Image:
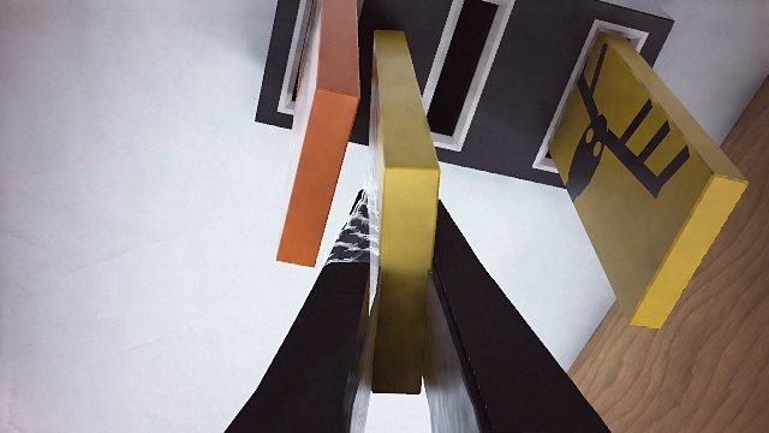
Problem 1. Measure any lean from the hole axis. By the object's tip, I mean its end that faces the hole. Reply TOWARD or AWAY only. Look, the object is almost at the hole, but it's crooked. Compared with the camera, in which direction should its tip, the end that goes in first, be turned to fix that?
TOWARD

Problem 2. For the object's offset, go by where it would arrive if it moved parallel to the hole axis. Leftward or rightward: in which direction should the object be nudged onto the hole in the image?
Rightward

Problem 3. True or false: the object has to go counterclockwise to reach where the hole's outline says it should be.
False.

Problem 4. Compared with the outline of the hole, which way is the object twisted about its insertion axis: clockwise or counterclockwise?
It's twisted counterclockwise.

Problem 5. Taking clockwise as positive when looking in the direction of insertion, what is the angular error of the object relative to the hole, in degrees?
-11°

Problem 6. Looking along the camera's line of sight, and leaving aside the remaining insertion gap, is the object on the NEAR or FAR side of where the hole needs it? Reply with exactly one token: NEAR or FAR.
FAR
